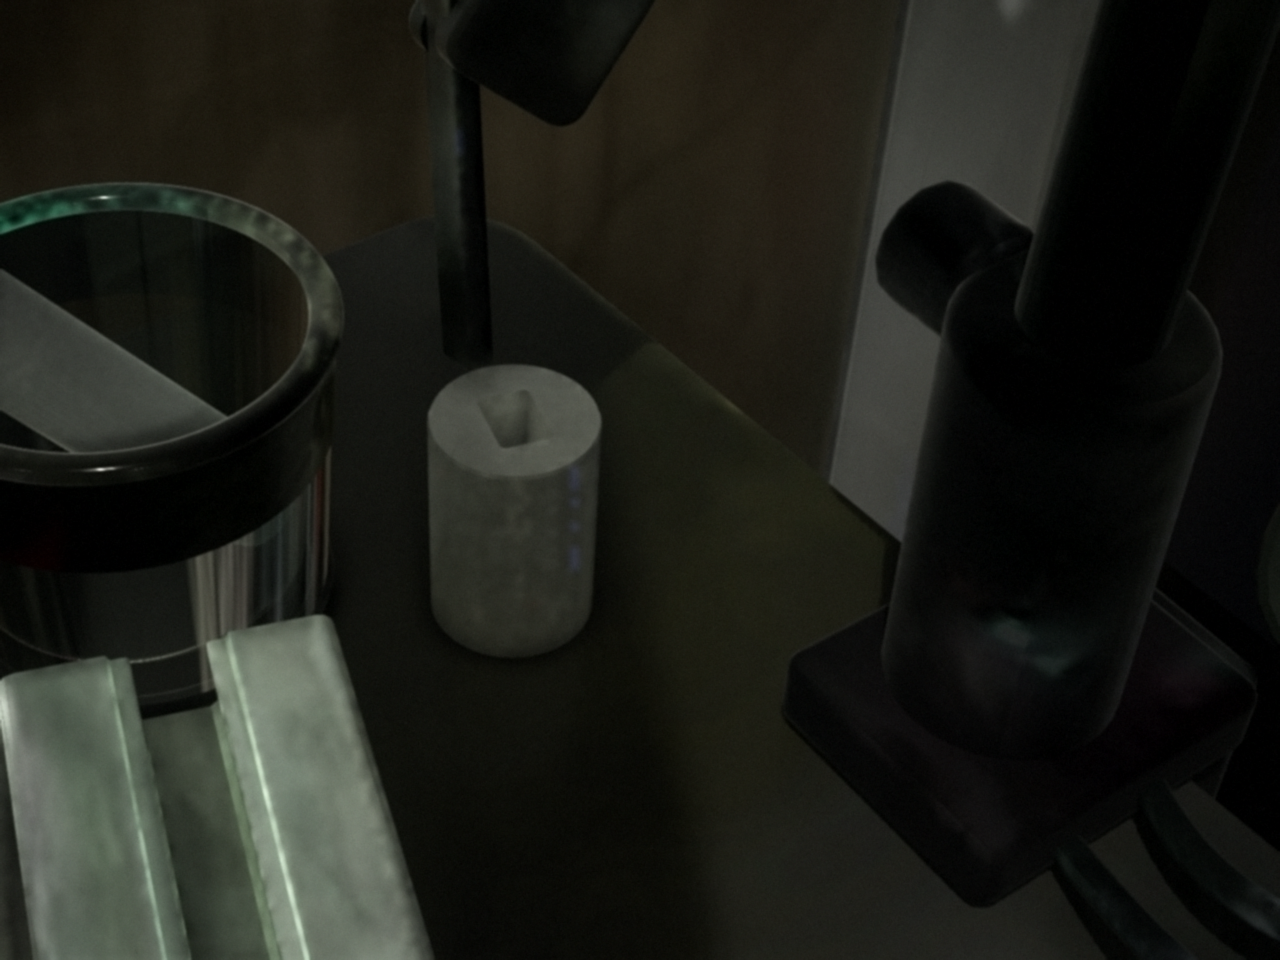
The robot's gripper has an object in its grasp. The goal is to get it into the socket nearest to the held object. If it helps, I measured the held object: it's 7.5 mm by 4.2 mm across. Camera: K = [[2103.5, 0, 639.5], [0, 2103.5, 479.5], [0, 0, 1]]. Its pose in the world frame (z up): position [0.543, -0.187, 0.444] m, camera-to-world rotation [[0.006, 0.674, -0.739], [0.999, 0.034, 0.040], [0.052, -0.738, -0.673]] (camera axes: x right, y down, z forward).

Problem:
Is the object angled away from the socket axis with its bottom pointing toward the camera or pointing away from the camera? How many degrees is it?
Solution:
Toward, 14 degrees

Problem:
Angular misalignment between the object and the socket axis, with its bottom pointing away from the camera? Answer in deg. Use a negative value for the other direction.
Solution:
-14

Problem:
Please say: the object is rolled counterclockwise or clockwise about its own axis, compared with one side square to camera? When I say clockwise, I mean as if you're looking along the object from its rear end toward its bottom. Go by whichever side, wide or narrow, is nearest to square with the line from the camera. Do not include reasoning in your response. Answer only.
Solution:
Counterclockwise

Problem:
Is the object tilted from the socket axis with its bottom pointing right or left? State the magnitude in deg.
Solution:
Right, 3 degrees

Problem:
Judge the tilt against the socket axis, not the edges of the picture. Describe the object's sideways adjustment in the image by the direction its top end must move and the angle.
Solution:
Right, 3°

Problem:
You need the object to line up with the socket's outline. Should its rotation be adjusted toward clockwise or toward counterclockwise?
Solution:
It should be adjusted toward clockwise.

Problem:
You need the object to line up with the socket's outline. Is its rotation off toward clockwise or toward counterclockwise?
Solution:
It's off toward counterclockwise.

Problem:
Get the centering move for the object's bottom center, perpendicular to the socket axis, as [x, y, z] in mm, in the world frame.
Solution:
[3.8, 6.7, 0.0]

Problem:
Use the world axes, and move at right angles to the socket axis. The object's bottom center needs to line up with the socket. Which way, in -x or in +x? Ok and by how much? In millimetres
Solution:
+x, 4 mm

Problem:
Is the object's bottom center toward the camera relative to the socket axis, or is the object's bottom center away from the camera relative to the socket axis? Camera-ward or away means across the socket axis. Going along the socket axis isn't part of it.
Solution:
Away

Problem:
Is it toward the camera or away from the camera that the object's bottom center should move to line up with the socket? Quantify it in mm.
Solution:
Toward, 4 mm

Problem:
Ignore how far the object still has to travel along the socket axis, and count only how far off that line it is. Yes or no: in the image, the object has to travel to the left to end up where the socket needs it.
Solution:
No

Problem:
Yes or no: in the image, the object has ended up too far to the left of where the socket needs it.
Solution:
Yes

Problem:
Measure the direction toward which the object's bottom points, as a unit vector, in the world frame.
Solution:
[0.23, 0.06, -0.97]

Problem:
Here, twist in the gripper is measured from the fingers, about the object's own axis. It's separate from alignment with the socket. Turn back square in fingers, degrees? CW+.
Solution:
+12°

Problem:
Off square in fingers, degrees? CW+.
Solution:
-12°

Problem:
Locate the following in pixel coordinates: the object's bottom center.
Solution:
(468, 360)

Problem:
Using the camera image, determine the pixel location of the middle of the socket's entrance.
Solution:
(514, 418)

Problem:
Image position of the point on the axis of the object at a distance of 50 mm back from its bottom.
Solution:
(448, 11)

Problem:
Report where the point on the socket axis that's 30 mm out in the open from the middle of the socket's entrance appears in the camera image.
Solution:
(517, 246)

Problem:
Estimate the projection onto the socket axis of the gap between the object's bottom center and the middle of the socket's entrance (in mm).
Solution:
7 mm

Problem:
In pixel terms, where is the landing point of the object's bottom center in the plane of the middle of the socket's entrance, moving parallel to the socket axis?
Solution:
(468, 399)

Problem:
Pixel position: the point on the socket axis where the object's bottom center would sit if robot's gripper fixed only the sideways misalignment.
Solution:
(515, 379)
